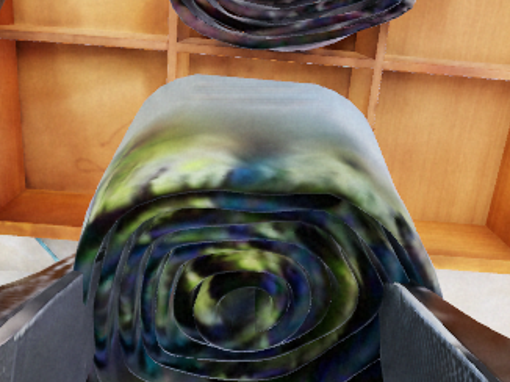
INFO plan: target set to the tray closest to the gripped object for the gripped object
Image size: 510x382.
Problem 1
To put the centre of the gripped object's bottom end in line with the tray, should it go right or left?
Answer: Right
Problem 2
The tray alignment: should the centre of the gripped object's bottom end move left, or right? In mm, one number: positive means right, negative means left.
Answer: +6.6
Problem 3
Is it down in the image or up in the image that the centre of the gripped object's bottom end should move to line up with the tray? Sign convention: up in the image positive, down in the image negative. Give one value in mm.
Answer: -2.4
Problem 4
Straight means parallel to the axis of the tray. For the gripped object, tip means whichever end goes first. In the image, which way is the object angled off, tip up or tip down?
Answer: Tip up
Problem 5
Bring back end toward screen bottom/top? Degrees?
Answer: Toward screen top, 12°
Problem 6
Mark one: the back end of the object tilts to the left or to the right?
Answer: left
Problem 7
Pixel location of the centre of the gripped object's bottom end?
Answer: (252, 194)
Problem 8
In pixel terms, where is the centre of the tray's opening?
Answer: (266, 156)
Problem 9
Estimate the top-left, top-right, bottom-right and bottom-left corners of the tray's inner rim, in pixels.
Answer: (176, 51), (374, 67), (346, 248), (170, 235)
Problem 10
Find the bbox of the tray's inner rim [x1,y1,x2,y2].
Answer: [170, 51, 374, 248]
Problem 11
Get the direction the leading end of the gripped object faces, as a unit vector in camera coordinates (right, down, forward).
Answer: [0.04, -0.51, 0.86]
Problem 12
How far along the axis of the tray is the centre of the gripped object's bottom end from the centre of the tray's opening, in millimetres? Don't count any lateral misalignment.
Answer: Can't tell exactly at this size: about 38 to 61 mm. A closer look would settle it.
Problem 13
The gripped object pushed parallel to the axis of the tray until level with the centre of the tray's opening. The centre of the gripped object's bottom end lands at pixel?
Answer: (251, 151)
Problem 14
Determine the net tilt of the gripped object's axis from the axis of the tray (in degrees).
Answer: 12°
